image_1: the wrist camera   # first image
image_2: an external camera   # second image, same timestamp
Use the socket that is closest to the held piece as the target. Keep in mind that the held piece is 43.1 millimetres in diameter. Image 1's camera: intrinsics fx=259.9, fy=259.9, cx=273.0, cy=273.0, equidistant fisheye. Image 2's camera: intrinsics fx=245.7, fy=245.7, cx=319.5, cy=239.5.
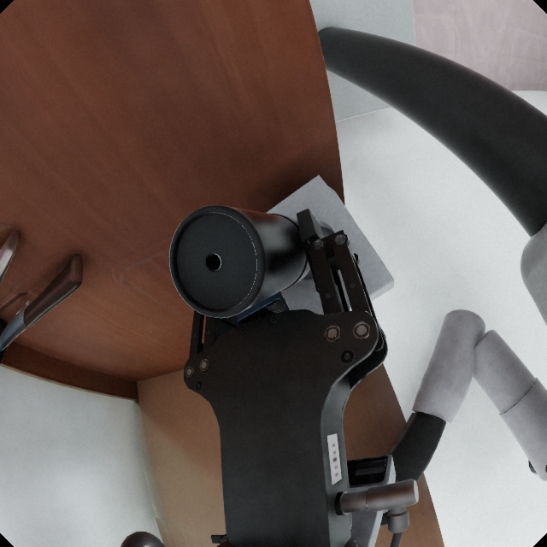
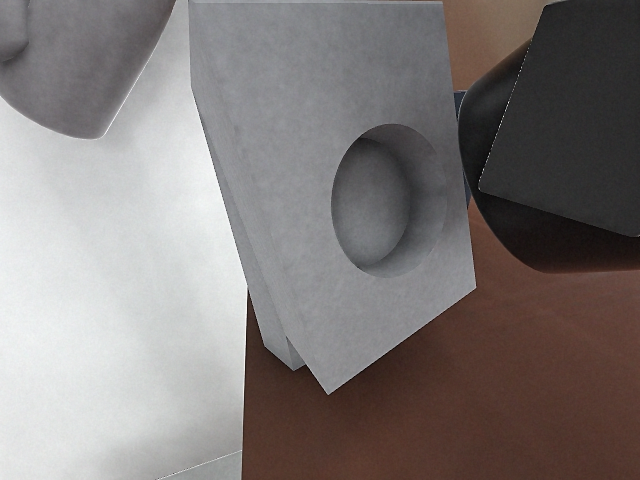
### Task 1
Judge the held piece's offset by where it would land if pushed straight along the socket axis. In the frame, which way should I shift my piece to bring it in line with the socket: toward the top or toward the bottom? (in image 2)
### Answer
bottom
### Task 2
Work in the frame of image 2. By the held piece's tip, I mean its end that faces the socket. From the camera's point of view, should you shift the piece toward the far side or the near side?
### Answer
The near side
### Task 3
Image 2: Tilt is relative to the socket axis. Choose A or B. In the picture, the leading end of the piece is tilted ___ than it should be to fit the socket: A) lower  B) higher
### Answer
A
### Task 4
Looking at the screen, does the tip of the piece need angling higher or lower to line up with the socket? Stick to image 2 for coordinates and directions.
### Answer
Higher
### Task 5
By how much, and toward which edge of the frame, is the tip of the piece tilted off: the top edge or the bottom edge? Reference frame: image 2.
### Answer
18° toward the bottom edge
